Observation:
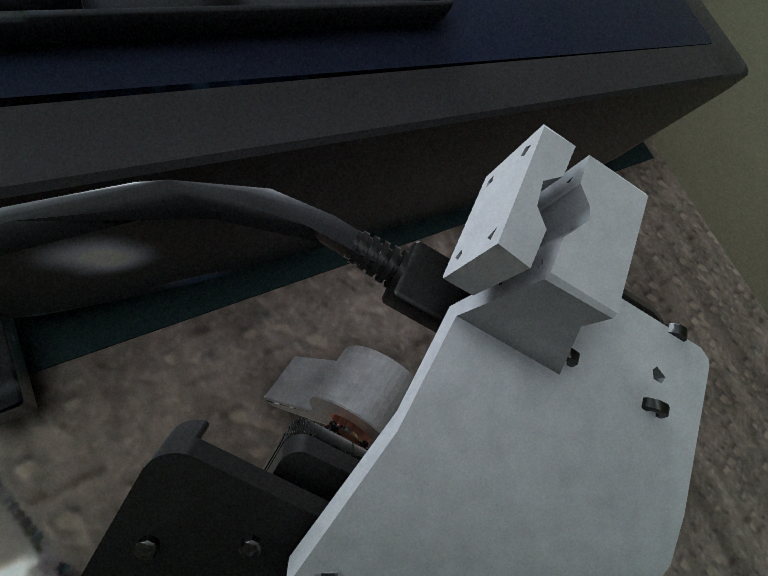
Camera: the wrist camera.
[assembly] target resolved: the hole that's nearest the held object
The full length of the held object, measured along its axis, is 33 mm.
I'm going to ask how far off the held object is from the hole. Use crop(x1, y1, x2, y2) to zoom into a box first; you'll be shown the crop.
crop(290, 370, 390, 470)
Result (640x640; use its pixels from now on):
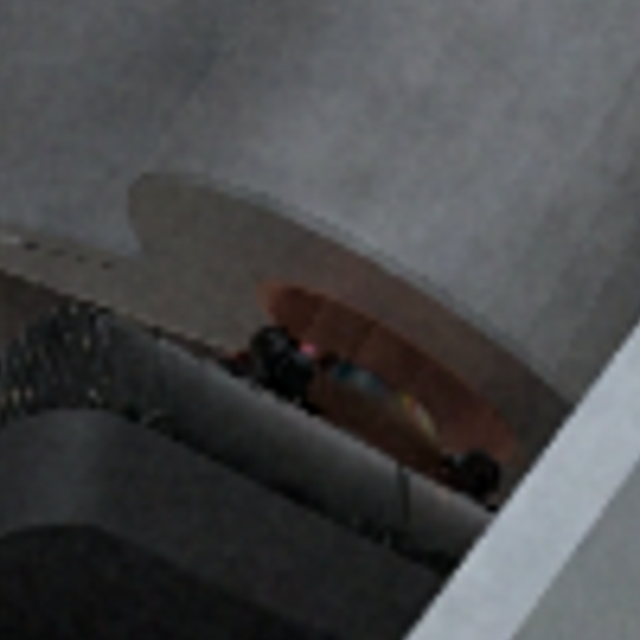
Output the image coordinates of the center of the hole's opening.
(388, 374)
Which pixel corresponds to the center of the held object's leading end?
(347, 380)
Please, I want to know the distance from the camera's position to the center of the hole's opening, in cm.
19.2 cm
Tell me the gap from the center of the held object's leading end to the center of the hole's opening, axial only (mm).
0.9 mm
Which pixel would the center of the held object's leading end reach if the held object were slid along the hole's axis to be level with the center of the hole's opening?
(355, 368)
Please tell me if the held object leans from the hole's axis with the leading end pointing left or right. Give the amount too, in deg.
Left, 8 deg
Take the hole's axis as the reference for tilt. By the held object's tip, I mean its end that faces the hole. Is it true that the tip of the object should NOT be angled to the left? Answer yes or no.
yes
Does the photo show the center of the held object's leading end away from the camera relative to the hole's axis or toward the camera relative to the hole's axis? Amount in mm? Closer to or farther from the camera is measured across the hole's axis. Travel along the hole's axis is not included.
Away, 3.1 mm
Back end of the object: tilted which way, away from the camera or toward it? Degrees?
Away from the camera, 3°
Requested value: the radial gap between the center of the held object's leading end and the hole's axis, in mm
3.7 mm
